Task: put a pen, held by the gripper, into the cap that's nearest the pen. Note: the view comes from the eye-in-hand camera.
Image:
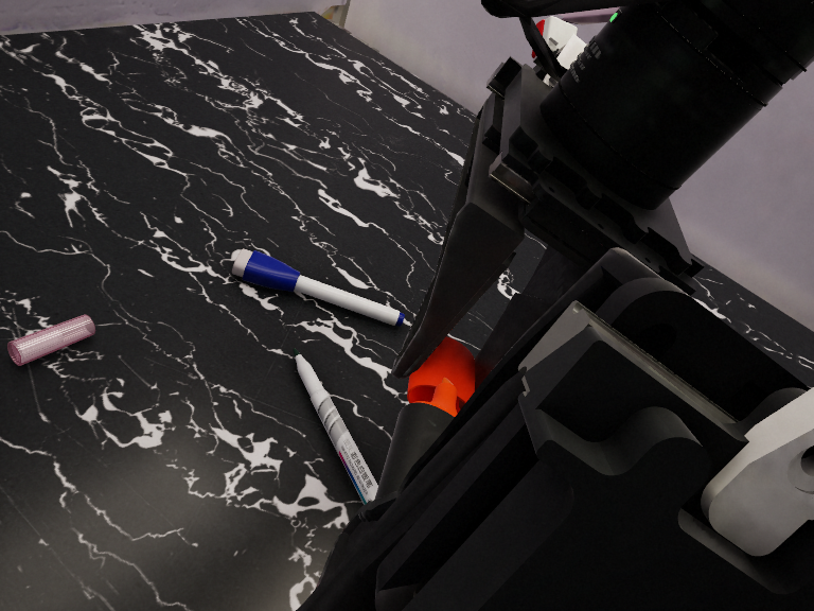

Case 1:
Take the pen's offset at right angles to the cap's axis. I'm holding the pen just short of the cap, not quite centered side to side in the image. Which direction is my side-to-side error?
Rightward.

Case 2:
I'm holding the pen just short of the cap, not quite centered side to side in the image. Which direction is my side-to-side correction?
Leftward.

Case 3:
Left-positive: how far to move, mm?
2 mm

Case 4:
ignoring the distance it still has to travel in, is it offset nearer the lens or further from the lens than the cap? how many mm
nearer the lens, 16 mm

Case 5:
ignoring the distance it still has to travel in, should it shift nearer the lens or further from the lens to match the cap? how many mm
further from the lens, 16 mm

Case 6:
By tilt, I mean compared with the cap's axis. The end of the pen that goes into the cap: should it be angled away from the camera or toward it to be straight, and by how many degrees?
Toward the camera, 4.6°

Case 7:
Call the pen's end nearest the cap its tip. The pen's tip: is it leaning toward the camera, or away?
away

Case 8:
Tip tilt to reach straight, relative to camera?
4.6° toward the camera.

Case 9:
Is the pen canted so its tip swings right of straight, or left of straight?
Right

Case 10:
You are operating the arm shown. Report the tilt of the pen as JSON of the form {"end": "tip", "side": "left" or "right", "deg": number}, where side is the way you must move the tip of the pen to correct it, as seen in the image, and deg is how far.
{"end": "tip", "side": "left", "deg": 3.2}
